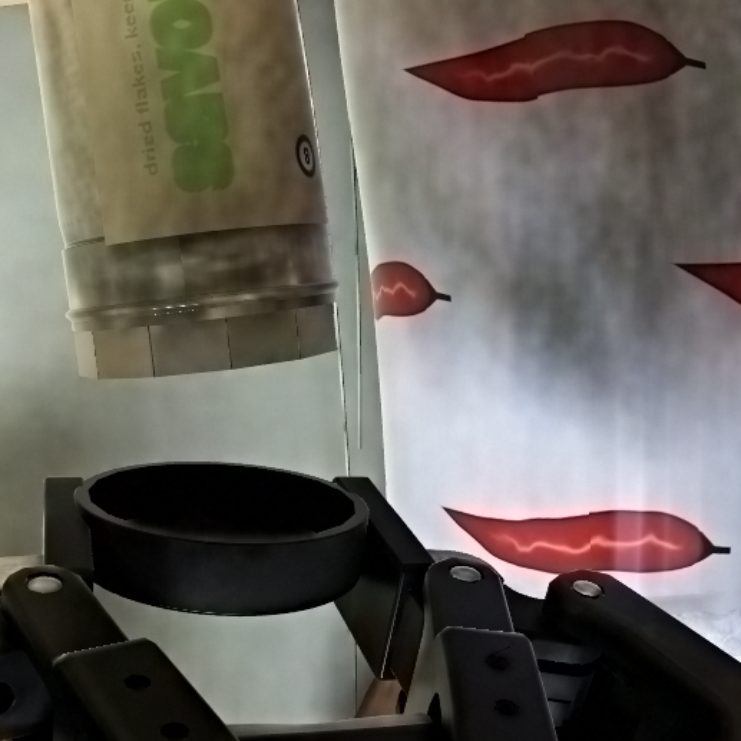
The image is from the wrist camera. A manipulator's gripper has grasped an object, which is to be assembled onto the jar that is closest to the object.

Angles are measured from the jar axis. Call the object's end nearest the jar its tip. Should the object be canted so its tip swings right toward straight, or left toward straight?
Left

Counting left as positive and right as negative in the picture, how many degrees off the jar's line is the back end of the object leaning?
9°

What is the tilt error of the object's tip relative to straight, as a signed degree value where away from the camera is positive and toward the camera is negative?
-3°

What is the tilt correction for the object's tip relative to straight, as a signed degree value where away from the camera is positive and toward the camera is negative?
+3°
